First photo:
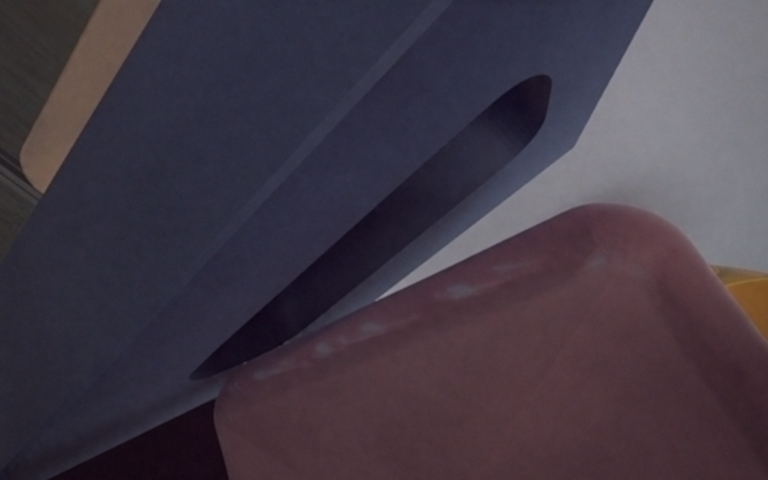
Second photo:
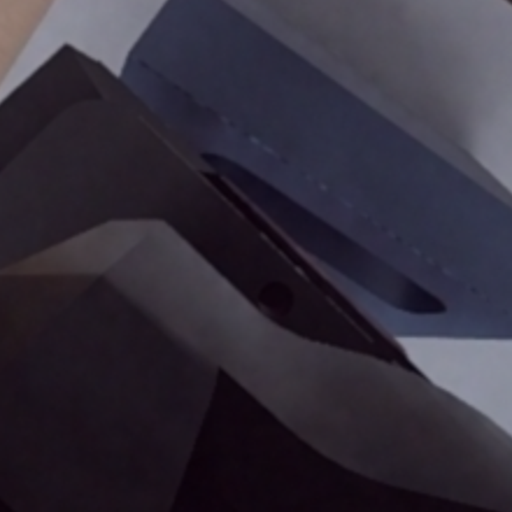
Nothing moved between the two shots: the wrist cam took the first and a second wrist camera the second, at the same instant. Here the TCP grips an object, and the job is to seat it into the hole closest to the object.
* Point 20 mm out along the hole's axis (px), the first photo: [423, 358]
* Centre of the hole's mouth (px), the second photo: [317, 238]

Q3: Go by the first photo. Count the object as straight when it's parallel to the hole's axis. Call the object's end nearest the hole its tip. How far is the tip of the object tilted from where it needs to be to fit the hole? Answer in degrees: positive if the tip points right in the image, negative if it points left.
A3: +12°
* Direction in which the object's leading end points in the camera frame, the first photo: [-0.37, -0.89, 0.28]
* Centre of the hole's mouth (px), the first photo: [359, 261]

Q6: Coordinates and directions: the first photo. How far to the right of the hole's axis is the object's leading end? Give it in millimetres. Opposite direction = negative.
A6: +0.2
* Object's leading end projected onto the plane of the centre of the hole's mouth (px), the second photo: [318, 239]
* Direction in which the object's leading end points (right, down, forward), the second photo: [0.59, -0.66, 0.46]
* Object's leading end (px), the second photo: [304, 266]

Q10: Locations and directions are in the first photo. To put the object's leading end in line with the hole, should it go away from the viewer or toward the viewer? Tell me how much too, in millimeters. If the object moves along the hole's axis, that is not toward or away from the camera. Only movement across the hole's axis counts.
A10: 0.2 mm away

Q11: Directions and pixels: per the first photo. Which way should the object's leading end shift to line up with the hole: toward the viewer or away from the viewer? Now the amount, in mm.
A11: 0.2 mm away
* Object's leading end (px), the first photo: [386, 299]

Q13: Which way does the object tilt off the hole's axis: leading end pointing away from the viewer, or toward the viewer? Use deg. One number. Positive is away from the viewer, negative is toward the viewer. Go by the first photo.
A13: 0
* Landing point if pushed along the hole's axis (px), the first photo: [360, 260]
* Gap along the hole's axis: 8.5 mm

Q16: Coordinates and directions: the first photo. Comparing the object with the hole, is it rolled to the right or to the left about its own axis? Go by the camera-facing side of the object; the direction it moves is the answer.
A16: Left

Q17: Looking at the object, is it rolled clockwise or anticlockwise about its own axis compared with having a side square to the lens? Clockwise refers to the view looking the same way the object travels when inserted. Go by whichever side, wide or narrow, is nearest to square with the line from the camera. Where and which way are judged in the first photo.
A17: Anticlockwise
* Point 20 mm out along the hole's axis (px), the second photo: [282, 303]

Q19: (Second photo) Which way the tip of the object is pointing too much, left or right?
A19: It points too much to the right.

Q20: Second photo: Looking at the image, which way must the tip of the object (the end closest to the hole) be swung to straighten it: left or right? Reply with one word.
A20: left
